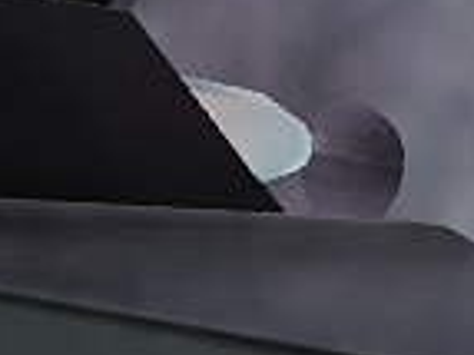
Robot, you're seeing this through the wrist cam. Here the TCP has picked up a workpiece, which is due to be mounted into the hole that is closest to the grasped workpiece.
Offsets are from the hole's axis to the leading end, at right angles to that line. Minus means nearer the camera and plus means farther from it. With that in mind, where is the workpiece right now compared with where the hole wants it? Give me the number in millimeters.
+2.4 mm

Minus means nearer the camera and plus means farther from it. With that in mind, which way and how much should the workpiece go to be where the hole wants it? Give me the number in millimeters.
-2.4 mm
